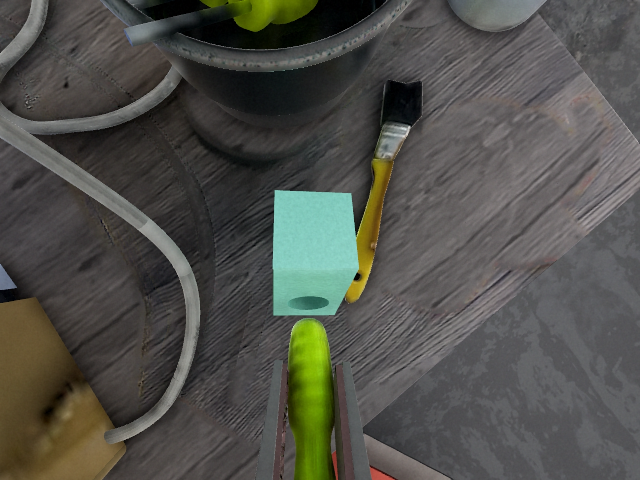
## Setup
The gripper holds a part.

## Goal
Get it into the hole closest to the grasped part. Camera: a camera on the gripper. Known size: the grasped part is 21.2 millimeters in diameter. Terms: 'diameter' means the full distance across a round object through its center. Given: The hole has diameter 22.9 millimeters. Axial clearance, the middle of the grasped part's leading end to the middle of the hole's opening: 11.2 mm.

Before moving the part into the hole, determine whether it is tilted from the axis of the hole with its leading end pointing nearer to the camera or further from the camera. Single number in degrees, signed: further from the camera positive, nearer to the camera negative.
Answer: 15
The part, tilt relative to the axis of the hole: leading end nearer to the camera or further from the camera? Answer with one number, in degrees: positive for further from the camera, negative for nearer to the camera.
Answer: 15
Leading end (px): (307, 322)
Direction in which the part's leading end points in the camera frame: [-0.06, -0.72, 0.69]
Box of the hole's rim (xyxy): [287, 296, 329, 309]
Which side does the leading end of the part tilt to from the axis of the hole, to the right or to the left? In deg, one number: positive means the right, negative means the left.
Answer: -1
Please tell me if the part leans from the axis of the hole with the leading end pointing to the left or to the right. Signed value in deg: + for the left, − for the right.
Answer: 1
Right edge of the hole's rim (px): (329, 302)
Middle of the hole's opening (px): (308, 303)
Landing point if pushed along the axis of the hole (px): (307, 301)
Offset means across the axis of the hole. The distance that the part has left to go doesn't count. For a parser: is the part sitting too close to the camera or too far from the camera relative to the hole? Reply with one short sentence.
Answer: It is too close to the camera.
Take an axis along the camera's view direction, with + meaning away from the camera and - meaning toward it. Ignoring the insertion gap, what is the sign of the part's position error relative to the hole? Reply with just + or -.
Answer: -
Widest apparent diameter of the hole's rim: 42 px
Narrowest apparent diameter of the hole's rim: 13 px
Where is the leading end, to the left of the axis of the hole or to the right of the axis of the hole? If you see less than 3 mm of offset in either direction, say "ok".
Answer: ok
